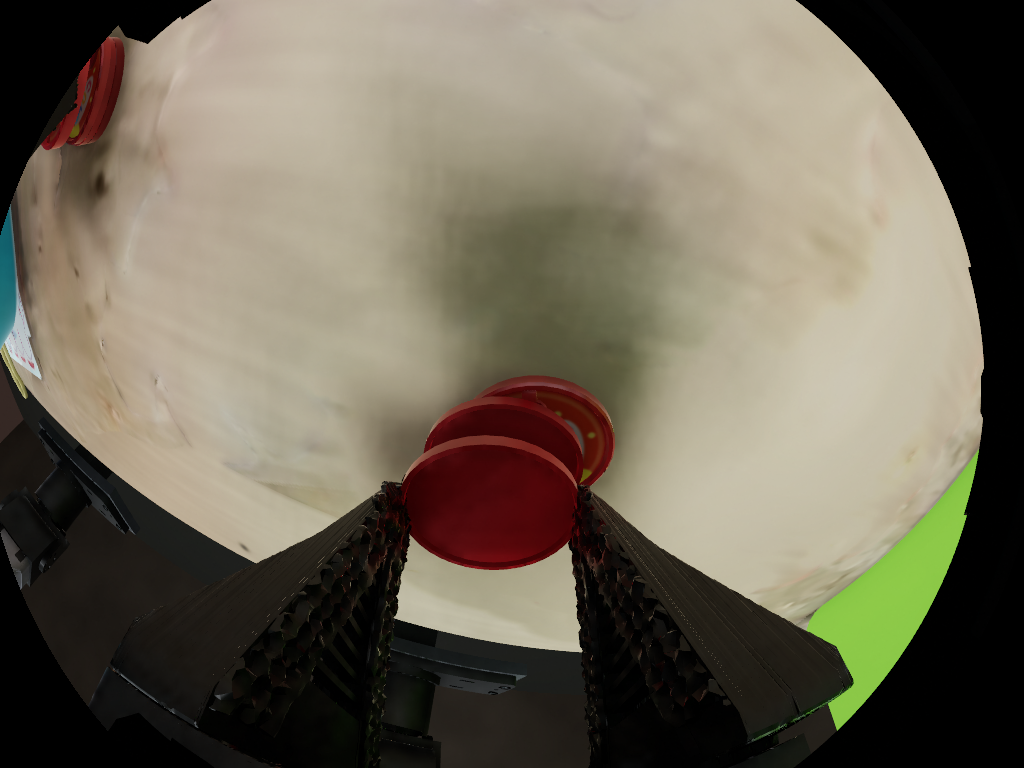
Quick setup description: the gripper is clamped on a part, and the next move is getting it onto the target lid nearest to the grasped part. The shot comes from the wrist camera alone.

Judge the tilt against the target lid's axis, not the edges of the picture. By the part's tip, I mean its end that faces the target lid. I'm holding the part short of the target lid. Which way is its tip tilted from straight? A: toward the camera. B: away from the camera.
B
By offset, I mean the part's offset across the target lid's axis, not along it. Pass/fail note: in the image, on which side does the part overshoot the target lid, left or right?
Left
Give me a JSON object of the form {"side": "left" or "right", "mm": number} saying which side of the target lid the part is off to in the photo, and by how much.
{"side": "left", "mm": 2}
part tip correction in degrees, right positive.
3
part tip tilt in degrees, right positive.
-3
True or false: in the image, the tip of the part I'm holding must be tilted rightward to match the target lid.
True
